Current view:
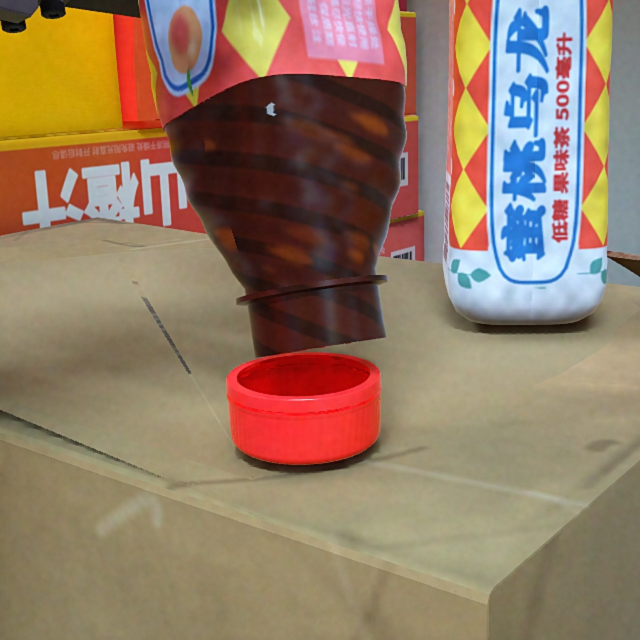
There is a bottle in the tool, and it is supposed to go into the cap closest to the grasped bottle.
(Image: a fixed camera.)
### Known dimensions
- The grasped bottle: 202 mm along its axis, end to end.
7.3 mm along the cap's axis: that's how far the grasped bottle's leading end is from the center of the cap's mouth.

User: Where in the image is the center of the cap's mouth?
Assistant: (303,374)
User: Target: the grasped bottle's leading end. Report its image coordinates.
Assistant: (320,347)
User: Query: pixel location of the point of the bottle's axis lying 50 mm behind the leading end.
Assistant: (290,155)
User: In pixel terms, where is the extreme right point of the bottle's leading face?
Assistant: (386,337)
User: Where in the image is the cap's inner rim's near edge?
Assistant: (303,396)
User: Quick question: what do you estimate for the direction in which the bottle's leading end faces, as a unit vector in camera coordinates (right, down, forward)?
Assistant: [0.15, 0.99, -0.04]
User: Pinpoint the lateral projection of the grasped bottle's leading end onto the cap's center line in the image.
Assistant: (302,347)
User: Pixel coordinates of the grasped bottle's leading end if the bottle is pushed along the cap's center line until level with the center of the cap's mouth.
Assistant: (321,374)
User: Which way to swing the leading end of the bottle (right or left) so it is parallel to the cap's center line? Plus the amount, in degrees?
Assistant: left, 7.0°
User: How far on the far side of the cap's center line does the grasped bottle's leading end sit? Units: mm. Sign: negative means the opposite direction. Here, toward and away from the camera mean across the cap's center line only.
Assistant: -1
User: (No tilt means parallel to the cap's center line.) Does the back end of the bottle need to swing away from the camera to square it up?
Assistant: No
